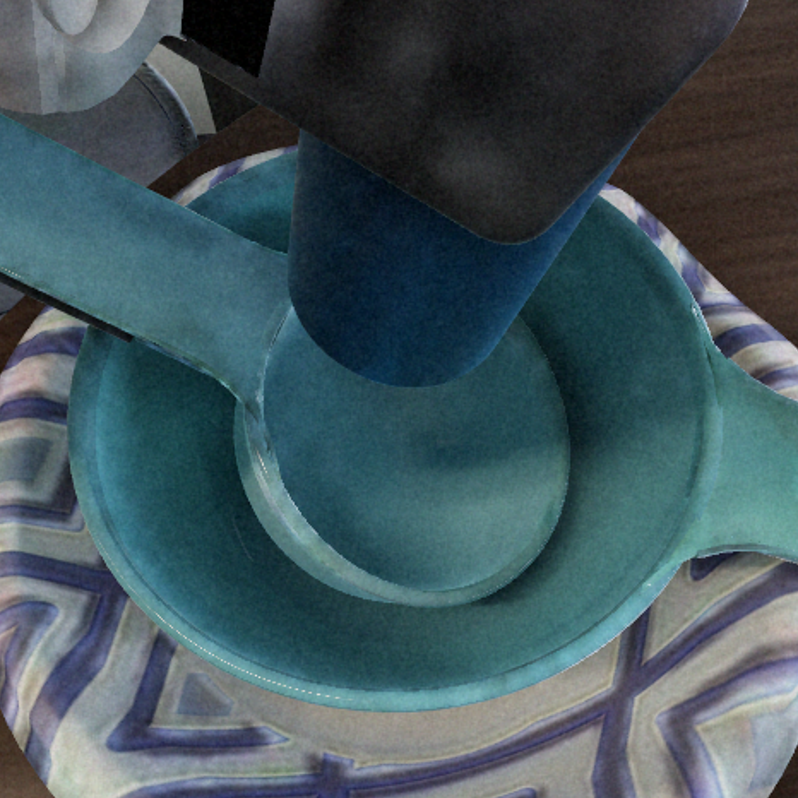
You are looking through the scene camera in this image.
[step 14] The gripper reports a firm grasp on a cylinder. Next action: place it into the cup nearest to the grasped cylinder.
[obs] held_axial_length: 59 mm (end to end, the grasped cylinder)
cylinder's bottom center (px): (399, 287)
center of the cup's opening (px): (389, 378)
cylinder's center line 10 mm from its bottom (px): (418, 236)
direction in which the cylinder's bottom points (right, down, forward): [-0.17, 0.28, 0.95]
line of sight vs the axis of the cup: 31°
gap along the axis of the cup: 7.3 mm
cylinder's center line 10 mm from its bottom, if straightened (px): (400, 232)
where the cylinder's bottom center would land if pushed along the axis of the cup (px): (399, 321)
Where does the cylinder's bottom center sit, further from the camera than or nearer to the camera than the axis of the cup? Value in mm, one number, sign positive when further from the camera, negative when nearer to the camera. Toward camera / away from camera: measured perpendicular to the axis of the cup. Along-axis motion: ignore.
9.4
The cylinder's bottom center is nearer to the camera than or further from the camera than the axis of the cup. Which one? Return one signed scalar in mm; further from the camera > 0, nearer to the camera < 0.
9.4
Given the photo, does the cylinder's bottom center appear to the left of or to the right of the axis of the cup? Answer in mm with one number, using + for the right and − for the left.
1.3
